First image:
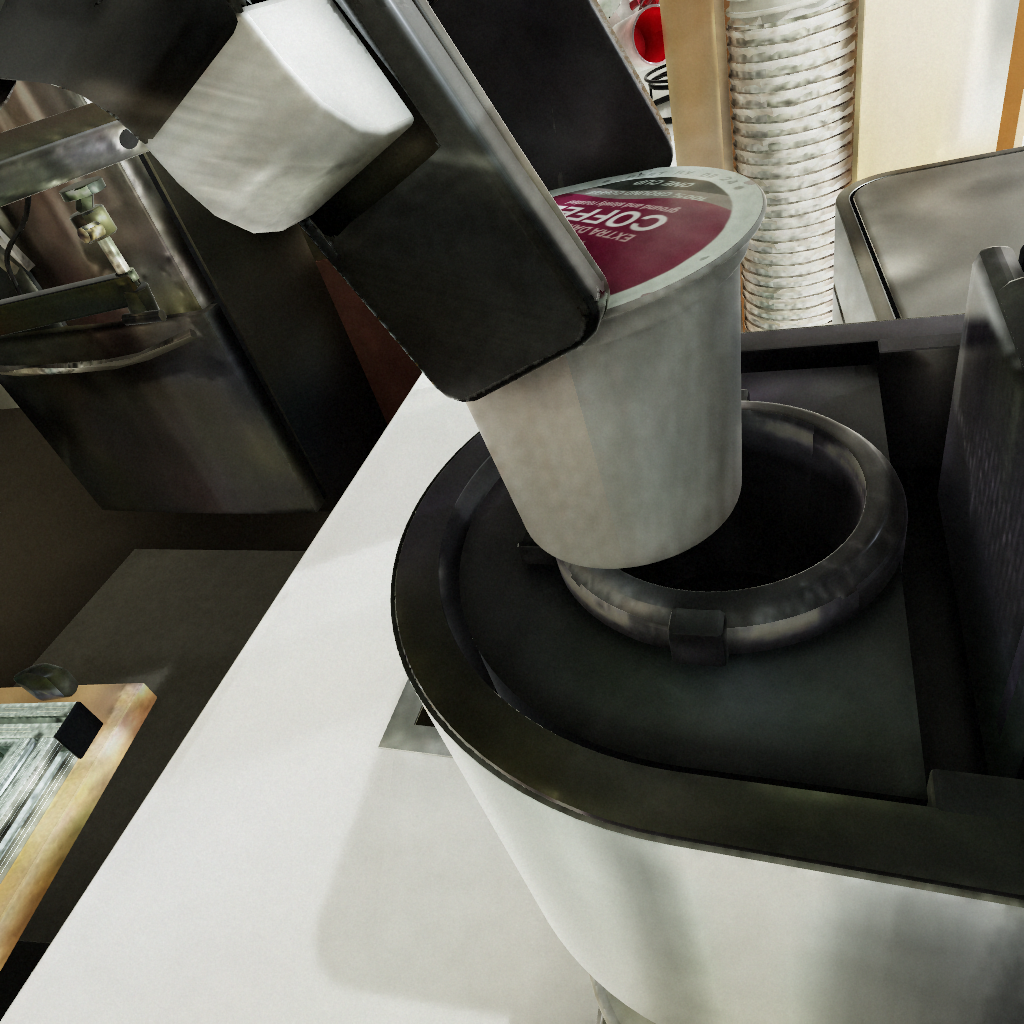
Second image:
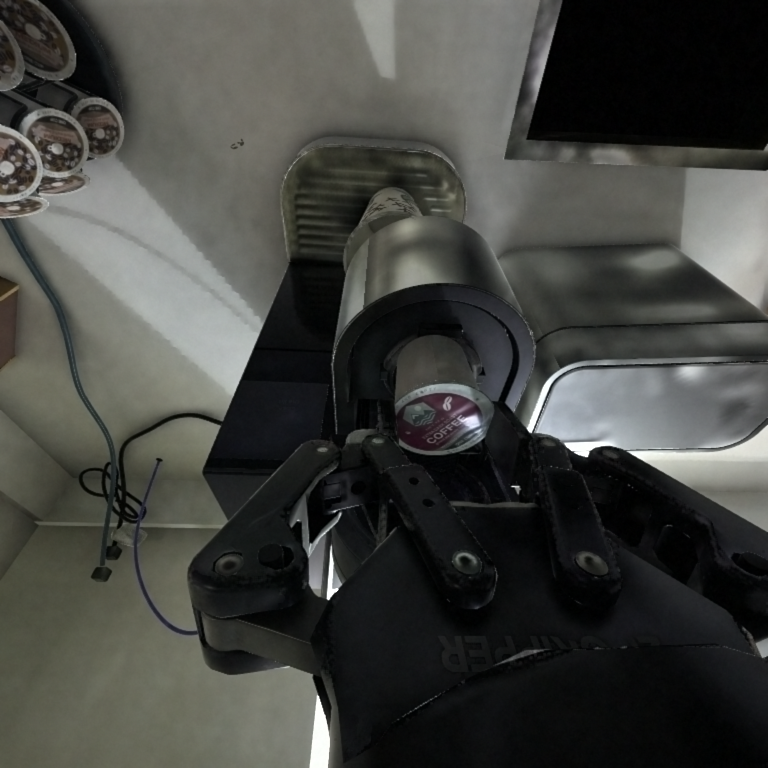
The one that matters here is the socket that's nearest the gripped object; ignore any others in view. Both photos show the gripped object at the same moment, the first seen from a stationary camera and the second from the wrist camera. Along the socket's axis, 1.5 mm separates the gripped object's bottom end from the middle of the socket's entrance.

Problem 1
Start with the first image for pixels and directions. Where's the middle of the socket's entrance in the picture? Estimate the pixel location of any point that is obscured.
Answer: x=714, y=487
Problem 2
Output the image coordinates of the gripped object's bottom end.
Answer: x=628, y=493
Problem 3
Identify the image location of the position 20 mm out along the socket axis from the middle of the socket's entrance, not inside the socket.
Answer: x=703, y=387
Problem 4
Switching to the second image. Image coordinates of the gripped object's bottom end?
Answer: x=430, y=361
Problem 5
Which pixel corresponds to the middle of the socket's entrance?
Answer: x=432, y=378
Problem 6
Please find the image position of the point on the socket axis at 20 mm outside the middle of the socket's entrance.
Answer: x=435, y=403
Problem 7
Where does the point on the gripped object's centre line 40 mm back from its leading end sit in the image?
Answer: x=439, y=415
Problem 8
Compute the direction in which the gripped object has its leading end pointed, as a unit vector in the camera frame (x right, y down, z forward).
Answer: [-0.01, -0.68, 0.74]
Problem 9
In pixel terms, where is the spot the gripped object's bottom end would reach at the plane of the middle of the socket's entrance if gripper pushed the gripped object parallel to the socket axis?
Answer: x=430, y=360
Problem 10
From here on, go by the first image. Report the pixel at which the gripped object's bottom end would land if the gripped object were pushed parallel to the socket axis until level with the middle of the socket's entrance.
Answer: x=630, y=500
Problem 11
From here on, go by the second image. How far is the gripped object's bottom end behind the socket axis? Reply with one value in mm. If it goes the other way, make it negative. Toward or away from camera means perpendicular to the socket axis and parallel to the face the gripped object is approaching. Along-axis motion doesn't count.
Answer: -14.1
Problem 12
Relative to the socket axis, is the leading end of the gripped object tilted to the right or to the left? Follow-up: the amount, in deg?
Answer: Left, 1°
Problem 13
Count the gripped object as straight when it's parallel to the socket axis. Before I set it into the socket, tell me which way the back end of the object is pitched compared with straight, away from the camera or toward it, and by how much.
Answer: Toward the camera by 2°
